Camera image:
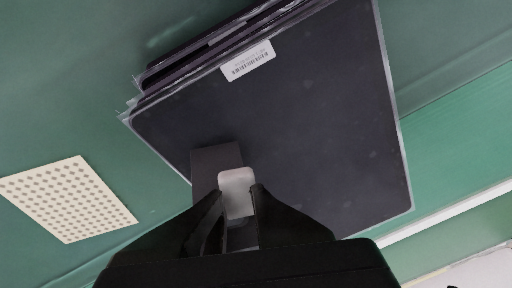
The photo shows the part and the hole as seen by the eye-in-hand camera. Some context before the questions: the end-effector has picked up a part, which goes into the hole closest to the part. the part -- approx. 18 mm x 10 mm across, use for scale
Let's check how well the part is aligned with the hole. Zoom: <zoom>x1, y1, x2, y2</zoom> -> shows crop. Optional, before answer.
<zoom>160, 130, 310, 280</zoom>
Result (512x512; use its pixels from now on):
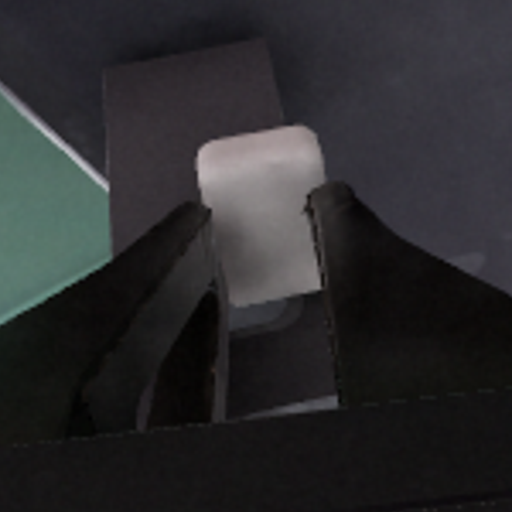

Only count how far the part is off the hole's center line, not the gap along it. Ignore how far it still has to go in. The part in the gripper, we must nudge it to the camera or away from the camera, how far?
Away from the camera, 3.2 mm.

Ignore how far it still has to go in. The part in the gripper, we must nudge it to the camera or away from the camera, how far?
Away from the camera, 3.2 mm.

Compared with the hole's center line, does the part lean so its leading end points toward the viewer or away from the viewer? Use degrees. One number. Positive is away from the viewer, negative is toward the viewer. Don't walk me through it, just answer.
-18

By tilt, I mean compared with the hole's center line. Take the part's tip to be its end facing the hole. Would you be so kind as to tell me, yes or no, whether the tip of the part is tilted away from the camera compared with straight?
No

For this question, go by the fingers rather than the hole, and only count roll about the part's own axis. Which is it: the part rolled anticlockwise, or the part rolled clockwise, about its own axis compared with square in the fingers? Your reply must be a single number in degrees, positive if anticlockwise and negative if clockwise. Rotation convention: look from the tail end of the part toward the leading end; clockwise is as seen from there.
7

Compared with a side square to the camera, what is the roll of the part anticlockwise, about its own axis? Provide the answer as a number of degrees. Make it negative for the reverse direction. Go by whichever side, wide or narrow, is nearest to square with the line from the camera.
1

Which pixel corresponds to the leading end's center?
(280, 285)

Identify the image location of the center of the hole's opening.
(215, 293)

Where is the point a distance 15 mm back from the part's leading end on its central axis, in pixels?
(266, 205)

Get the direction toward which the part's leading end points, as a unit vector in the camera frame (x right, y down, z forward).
[0.11, 0.90, 0.43]

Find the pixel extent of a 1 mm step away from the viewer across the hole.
5.4

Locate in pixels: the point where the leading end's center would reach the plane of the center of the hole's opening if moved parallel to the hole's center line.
(281, 293)

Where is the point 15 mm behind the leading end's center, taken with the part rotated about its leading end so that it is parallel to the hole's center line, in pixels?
(268, 228)
